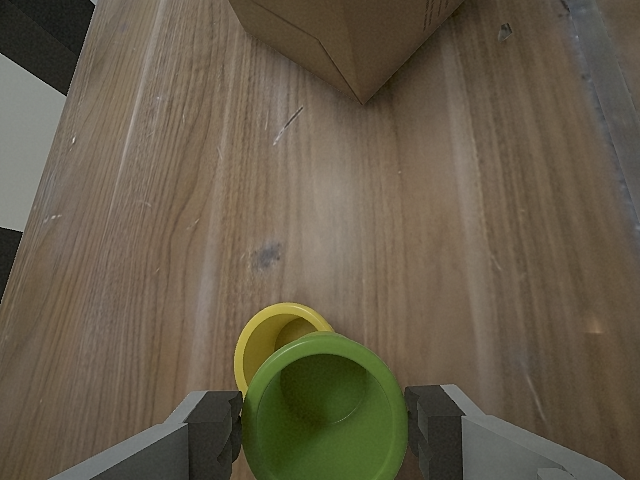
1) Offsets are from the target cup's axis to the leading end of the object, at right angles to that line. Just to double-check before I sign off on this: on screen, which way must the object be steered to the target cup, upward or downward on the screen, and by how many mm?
Upward, 4 mm
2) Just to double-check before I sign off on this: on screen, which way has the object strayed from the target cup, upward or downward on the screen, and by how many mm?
Downward, 4 mm
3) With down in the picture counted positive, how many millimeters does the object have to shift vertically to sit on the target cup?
-4 mm
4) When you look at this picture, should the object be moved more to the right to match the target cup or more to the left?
left
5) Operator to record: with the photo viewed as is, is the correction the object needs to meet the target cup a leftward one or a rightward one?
Leftward
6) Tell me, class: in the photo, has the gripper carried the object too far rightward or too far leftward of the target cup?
It has carried it too far rightward.
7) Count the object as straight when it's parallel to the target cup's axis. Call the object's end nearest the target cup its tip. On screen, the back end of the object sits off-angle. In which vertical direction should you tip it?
Up
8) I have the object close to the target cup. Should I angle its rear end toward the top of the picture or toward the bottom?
Top
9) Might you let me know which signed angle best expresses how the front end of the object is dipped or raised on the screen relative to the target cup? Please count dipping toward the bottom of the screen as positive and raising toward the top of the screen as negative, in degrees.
-9°
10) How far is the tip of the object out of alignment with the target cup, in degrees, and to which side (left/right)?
14 degrees, left
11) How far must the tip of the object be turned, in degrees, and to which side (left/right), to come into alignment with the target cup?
14 degrees, right
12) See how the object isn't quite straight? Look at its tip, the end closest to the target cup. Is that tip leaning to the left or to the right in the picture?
Left
